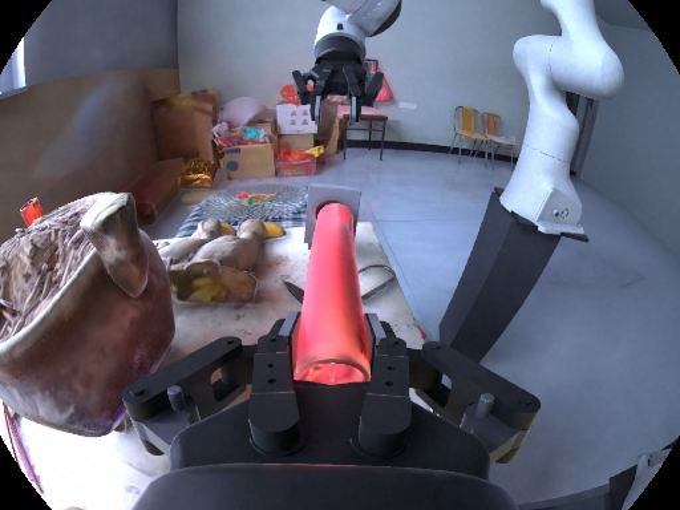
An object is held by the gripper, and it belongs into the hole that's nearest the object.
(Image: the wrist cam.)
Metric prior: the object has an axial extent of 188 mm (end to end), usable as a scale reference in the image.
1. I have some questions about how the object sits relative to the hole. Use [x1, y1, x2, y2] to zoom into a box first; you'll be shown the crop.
[280, 200, 420, 340]
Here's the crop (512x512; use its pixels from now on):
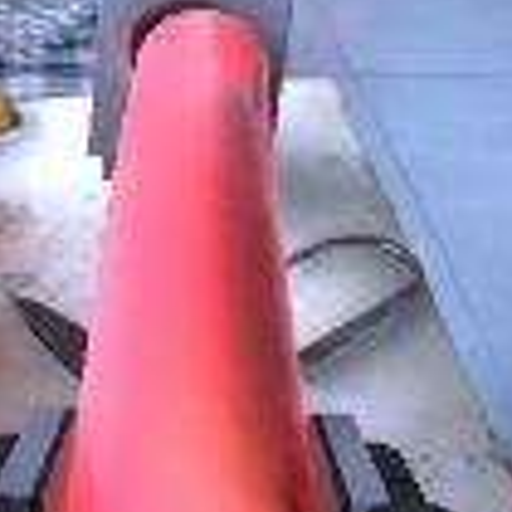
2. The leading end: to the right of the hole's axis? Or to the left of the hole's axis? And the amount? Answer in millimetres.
right, 3.8 mm
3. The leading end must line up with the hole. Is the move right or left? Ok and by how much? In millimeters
left, 3.8 mm
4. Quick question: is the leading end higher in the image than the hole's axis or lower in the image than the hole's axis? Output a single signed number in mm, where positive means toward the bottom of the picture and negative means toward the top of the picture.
-0.1
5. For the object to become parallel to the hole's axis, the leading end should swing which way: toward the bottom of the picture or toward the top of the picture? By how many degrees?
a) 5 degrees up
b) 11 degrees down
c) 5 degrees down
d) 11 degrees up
b
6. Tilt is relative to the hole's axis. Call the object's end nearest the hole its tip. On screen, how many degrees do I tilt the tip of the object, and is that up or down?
11°, down
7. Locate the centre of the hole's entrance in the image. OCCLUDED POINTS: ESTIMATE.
(189, 62)
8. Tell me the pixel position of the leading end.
(202, 68)
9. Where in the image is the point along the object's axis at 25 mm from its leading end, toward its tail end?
(201, 105)
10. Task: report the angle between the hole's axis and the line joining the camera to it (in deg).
12 degrees
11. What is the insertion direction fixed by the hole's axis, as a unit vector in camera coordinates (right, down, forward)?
[-0.01, -0.34, 0.94]
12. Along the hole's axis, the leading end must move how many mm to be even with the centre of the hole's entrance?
Can't tell exactly from nearly end-on: probably 0 to 16 mm. A side view would settle it.
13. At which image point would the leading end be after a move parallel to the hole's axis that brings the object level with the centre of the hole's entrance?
(202, 62)
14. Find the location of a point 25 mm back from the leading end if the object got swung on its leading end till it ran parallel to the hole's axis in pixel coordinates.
(201, 88)
